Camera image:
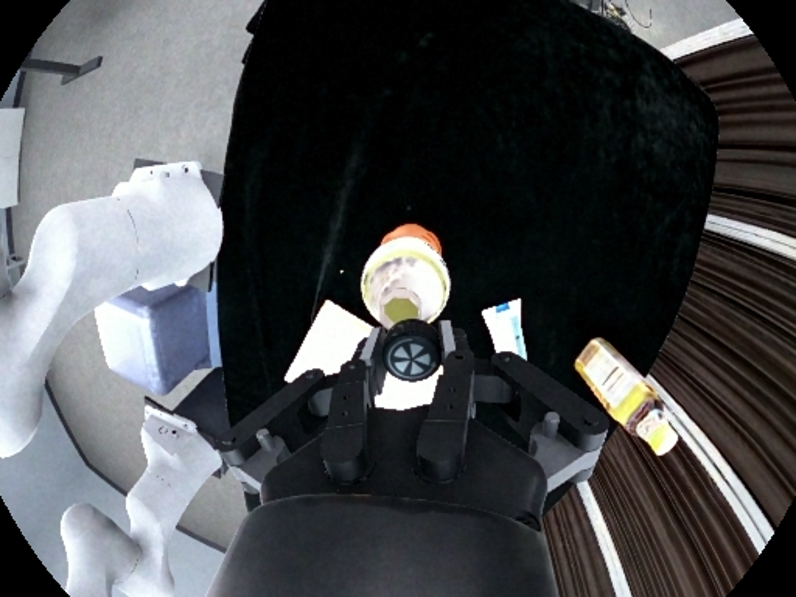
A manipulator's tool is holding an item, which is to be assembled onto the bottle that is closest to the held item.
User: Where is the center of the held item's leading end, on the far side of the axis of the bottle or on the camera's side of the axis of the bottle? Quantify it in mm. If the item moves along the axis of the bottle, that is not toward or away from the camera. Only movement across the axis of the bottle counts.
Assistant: far side, 11.6 mm

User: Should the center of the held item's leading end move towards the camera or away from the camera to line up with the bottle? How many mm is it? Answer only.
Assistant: towards, 11.6 mm

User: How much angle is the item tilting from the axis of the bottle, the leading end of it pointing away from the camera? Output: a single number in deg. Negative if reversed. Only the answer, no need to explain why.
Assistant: -2

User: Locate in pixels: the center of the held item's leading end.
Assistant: [412, 343]

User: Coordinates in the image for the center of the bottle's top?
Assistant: [400, 315]

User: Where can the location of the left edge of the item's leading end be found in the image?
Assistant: [384, 340]

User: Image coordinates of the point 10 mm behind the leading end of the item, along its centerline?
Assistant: [412, 353]

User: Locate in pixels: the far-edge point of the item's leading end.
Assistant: [409, 366]

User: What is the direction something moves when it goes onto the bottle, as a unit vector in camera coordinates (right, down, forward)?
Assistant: [0.07, -0.34, 0.94]

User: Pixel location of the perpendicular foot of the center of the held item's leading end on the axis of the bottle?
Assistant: [399, 323]

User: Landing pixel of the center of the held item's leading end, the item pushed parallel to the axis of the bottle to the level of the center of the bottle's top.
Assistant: [413, 335]
